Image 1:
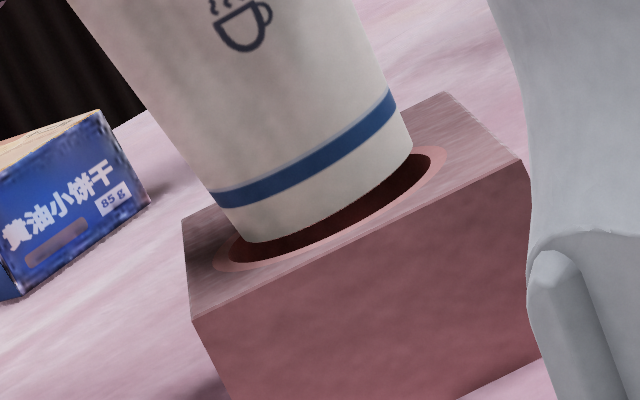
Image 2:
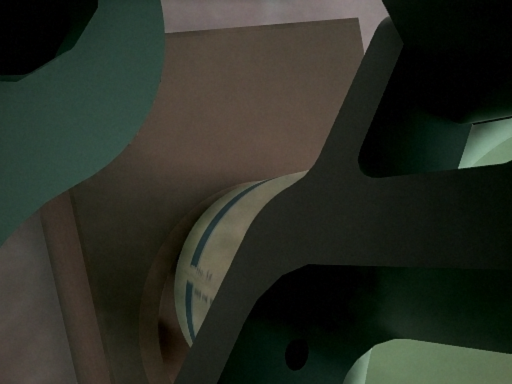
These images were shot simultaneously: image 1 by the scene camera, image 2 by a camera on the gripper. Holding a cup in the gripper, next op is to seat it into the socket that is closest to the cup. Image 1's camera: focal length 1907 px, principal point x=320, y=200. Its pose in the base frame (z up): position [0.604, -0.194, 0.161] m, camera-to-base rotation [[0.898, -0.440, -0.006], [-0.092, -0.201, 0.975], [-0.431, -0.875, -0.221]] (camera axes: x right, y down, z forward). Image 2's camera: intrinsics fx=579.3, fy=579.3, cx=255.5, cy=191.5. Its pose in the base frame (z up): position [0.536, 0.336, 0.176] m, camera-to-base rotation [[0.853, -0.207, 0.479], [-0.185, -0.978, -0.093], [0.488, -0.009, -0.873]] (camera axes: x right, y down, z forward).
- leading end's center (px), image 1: x=327, y=189
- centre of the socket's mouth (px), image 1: x=328, y=207
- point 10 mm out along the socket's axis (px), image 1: x=312, y=173
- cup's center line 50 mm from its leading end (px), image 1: x=234, y=27
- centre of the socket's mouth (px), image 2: x=267, y=313
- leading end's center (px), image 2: x=272, y=282
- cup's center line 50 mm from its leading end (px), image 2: x=404, y=329
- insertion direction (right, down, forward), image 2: [-0.49, 0.01, 0.87]
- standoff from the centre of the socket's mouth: 2.4 mm
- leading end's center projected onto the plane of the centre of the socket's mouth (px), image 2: x=267, y=281
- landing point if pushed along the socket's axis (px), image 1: x=331, y=198

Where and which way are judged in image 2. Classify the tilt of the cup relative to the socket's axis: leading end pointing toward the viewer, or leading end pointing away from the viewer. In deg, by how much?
away, 3 deg

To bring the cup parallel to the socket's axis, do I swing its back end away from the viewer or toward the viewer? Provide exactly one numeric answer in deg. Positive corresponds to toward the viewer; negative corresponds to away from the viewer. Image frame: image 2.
-3

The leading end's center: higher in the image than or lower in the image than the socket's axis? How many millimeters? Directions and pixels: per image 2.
higher, 7.7 mm

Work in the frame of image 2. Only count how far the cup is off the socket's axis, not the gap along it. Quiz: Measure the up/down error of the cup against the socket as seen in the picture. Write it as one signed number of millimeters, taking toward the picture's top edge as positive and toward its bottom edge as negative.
+7.7 mm

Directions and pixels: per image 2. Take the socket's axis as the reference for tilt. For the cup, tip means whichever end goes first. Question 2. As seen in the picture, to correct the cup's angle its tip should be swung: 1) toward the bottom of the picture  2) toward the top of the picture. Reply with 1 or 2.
1

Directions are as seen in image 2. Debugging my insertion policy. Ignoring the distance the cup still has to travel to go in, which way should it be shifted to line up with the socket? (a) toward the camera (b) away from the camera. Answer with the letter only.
b

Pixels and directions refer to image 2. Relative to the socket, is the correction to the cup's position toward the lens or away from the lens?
Away from the lens

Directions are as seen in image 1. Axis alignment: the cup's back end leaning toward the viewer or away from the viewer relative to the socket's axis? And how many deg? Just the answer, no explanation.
toward, 1 deg

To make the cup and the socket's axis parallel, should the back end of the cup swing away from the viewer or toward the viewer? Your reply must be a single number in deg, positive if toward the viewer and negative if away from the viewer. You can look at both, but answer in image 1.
-1
